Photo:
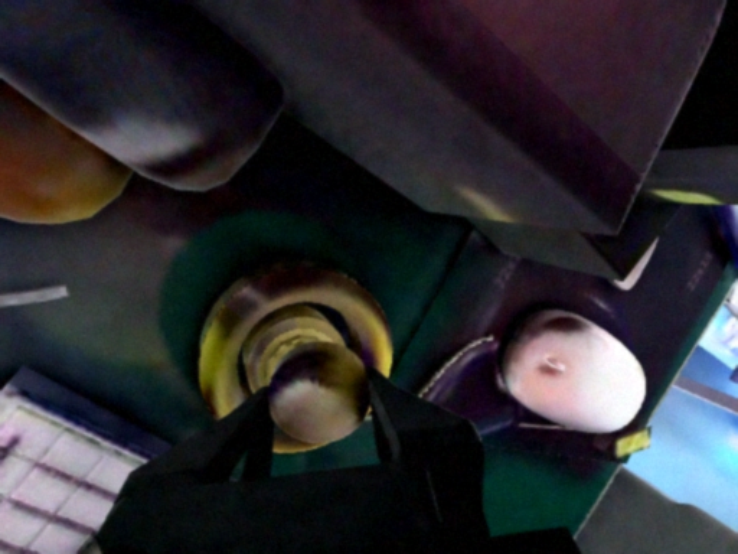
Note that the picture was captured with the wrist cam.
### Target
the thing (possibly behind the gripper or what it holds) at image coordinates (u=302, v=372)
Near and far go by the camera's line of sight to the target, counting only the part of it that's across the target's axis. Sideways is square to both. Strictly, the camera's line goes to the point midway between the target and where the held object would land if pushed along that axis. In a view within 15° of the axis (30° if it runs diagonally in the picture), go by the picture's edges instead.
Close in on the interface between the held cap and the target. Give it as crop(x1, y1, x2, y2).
crop(230, 260, 440, 470)
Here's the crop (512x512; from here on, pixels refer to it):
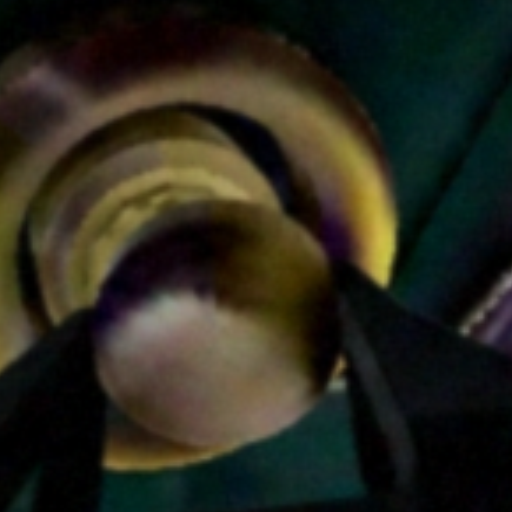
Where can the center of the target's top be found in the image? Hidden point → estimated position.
(176, 274)
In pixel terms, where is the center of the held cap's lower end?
(219, 310)
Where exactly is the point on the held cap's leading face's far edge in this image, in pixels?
(269, 406)
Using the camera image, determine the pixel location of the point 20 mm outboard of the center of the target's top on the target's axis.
(199, 317)
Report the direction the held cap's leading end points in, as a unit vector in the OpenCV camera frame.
[-0.08, -0.24, 0.97]
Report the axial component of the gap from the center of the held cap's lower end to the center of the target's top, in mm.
32.9 mm
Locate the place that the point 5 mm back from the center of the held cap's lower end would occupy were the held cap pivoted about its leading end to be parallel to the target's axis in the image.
(227, 323)
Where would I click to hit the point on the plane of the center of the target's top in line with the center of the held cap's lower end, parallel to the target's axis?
(179, 239)
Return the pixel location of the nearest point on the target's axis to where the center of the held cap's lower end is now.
(216, 350)
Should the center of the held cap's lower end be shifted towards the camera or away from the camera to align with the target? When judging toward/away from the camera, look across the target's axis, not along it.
Away
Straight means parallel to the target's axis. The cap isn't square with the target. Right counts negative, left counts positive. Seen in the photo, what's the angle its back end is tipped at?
15°
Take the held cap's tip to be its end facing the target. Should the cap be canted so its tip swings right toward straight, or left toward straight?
Left
